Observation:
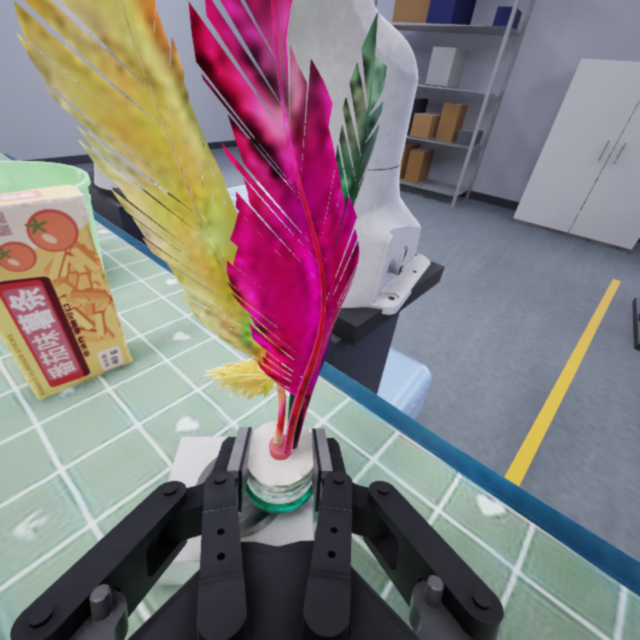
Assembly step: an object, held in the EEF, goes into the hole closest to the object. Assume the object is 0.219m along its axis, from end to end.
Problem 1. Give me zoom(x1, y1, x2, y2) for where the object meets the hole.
zoom(60, 220, 440, 600)
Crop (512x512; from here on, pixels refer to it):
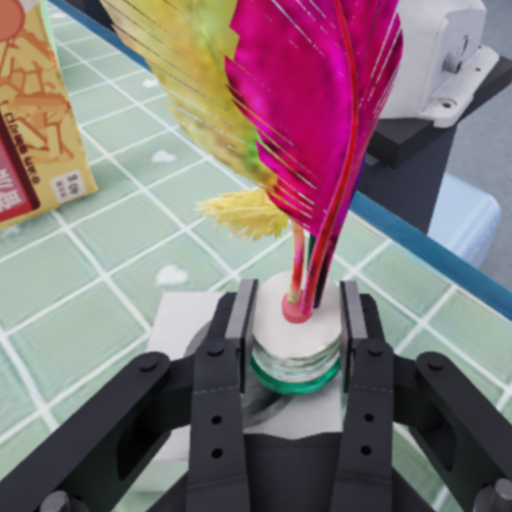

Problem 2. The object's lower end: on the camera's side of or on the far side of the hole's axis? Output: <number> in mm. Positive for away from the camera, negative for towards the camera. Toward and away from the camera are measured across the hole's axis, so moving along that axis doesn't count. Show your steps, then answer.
Leading end at [297, 343], hole at [244, 361]
Gap along the axis ≈ 7.6 mm
Pushed straight in, it lands at [297, 353]
Its miss has a component of 2.0 px away from the camera
Scale that way ≈ 2.3 px/mm
Offset = 2.0 / 2.3 = 0.9 mm
So: +0.9

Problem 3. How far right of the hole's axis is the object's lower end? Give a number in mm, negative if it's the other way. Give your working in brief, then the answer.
Leading end at [297, 343], hole at [244, 361]
Gap along the axis ≈ 7.6 mm
Pushed straight in, it lands at [297, 353]
Its miss has a component of 53.1 px right
Scale that way ≈ 2.41 px/mm
Offset = 53.1 / 2.41 = 22.0 mm
So: +22.0

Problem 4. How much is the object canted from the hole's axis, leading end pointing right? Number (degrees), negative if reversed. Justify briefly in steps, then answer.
Leading end at [297, 343]
50 mm back along its center line: [297, 270]
If it were straight, that would be at [300, 268]
The difference has a component of 2.9 px left
At about 2.84 px/mm, that's 2.9 / 2.84 = 1.0 mm
Its top leans asin(1.0 / 50) = 1° that way, so its leading end points right
So: +1

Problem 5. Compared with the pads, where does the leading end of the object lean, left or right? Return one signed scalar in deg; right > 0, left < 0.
+2

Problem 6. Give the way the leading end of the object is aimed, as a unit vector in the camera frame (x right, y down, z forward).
[-0.07, 0.80, 0.60]
